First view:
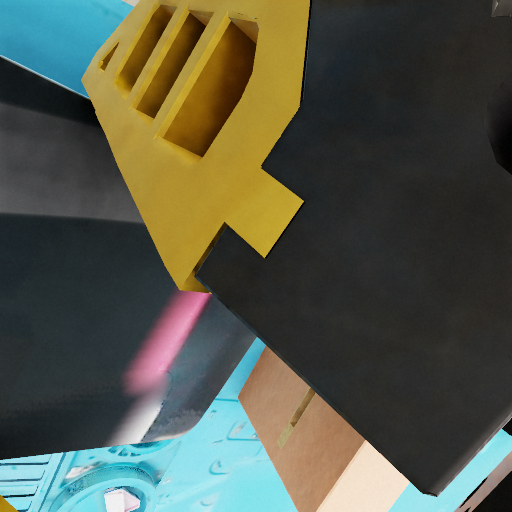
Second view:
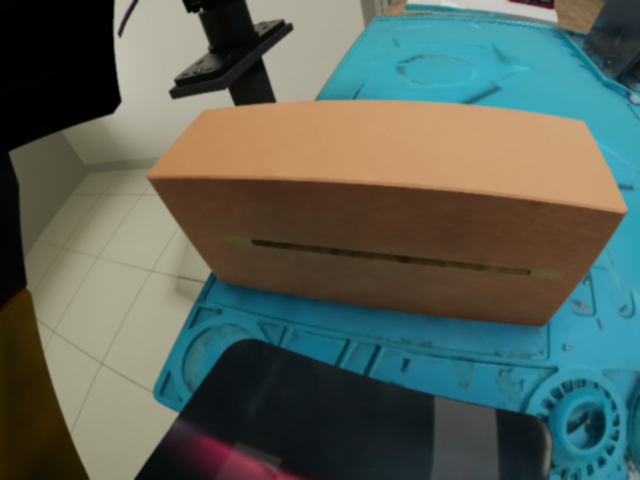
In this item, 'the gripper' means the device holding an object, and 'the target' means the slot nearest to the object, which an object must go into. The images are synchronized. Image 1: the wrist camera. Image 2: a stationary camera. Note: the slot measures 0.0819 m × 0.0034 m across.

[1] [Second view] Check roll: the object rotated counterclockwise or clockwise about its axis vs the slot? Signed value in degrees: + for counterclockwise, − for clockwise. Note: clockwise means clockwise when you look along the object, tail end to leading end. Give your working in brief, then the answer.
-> Across its leading end, its midline runs from (248, 335) to (542, 415)
Matched to the slot, that would run from (249, 337) to (543, 414)
So it's rolled about 1° clockwise
So: -1
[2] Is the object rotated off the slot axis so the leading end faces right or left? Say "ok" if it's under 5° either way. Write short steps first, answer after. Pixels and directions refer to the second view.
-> Leading end at (388, 382)
10 mm back along its center line: (374, 421)
If it were straight, that would be at (379, 425)
The difference has a component of 6.0 px left
At about 4.67 px/mm, that's 6.0 / 4.67 = 1.3 mm
Its tail end leans asin(1.3 / 10) = 7° that way, so its leading end points right
So: Right
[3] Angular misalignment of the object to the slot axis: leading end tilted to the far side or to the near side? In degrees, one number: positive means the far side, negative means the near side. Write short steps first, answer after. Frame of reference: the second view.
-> Leading end at (388, 382)
10 mm back along its center line: (374, 421)
If it were straight, that would be at (379, 425)
The difference has a component of 1.2 px to the near side
At about 0.59 px/mm, that's 1.2 / 0.59 = 2.0 mm
Its tail end leans asin(2.0 / 10) = 12° that way, so its leading end points to the far side
So: +12
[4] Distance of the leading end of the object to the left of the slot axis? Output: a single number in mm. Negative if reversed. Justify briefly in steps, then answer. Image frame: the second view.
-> Leading end at (388, 382), slot at (384, 257)
Gap along the axis ≈ 33.3 mm
Pushed straight in, it lands at (410, 262)
Its miss has a component of 25.8 px right
Scale that way ≈ 3.66 px/mm
Offset = 25.8 / 3.66 = 7.0 mm
So: -7.0
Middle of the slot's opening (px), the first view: (349, 331)
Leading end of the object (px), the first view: (256, 334)
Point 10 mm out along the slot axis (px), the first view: (327, 327)
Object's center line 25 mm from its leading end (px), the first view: (192, 328)
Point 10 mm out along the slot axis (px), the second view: (378, 288)
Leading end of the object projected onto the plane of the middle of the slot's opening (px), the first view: (337, 346)
